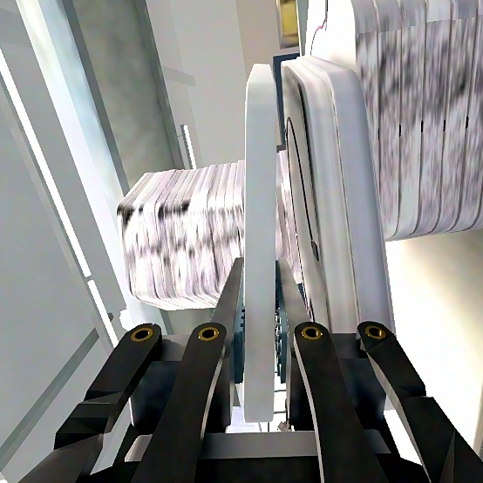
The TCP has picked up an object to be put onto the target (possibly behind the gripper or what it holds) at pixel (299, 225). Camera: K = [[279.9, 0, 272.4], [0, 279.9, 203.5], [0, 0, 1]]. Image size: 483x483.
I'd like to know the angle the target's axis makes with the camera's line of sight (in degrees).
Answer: 87.1°

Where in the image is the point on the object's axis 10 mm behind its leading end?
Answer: (256, 229)

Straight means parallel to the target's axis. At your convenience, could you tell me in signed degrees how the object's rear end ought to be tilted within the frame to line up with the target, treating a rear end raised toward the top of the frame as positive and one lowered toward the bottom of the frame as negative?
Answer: -6.9°

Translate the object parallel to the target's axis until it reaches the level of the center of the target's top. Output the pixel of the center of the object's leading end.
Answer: (299, 225)

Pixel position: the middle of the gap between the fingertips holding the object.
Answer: (260, 279)

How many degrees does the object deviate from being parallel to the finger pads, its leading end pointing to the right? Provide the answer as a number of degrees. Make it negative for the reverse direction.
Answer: +89.9

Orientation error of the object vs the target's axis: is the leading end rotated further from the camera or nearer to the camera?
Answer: Further

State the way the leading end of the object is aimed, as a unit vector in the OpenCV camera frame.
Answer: [1.00, 0.01, 0.04]

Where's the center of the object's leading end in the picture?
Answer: (268, 229)

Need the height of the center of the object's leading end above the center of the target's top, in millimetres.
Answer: 26.2 mm
